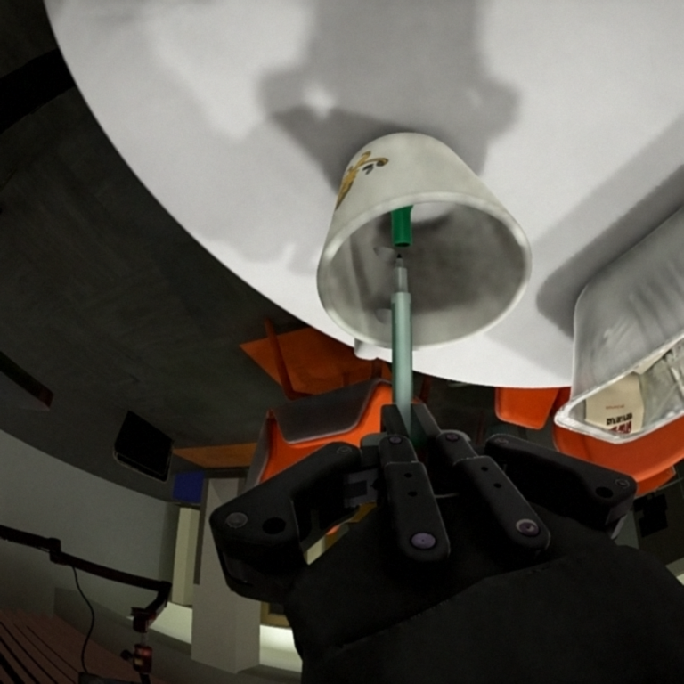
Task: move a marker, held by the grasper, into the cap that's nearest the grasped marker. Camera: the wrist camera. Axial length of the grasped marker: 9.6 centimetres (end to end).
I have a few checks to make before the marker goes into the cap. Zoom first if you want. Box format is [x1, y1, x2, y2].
[340, 230, 440, 330]
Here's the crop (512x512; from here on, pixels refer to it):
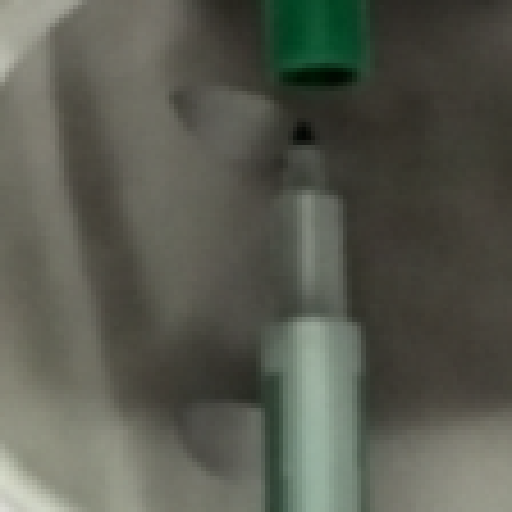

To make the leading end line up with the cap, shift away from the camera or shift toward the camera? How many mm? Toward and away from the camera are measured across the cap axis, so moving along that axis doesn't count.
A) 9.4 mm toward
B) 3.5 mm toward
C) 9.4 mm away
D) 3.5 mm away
D
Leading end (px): (302, 121)
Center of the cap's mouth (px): (319, 76)
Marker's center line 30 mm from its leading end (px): (313, 415)
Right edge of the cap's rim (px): (354, 75)
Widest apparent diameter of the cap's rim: 70 px
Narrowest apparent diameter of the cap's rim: 22 px
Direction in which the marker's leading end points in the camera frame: [0.00, -1.00, 0.08]
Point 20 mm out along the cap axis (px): (326, 264)
